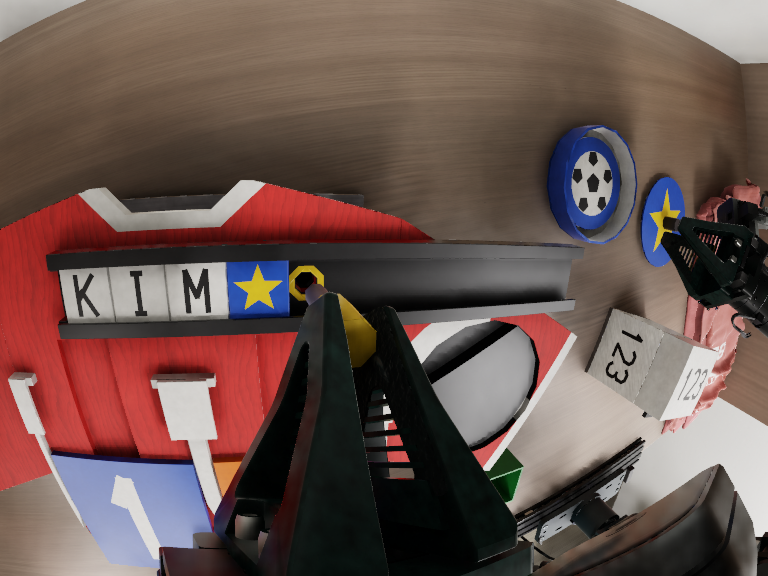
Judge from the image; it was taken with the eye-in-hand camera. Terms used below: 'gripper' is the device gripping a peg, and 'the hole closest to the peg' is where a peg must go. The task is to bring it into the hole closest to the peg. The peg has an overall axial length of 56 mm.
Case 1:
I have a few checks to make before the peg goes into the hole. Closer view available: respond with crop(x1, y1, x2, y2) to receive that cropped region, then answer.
crop(250, 230, 350, 330)
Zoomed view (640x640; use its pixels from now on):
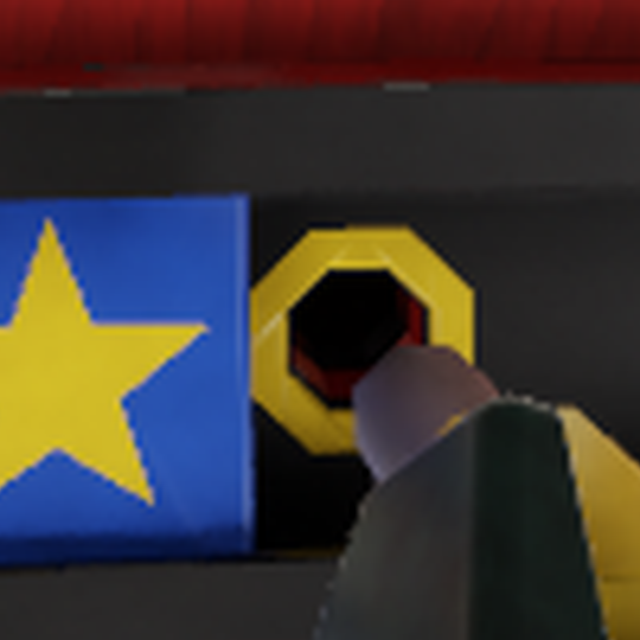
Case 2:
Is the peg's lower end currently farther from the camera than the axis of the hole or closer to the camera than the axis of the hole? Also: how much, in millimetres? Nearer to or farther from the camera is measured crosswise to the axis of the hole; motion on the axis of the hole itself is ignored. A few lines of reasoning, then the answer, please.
Leading end at (413,398), hole at (359,341)
Gap along the axis ≈ 27.6 mm
Pushed straight in, it lands at (366,294)
Its miss has a component of 40.2 px closer to the camera
Scale that way ≈ 12.26 px/mm
Offset = 40.2 / 12.26 = 3.3 mm
Answer: 3.3 mm closer
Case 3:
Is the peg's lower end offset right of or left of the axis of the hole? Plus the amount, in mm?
2.0 mm right
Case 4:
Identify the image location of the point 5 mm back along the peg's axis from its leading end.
(427,419)
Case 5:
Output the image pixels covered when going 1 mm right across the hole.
12.7
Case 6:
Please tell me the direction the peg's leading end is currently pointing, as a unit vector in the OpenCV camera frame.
[-0.36, -0.27, 0.89]
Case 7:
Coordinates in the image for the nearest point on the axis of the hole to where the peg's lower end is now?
(404,452)
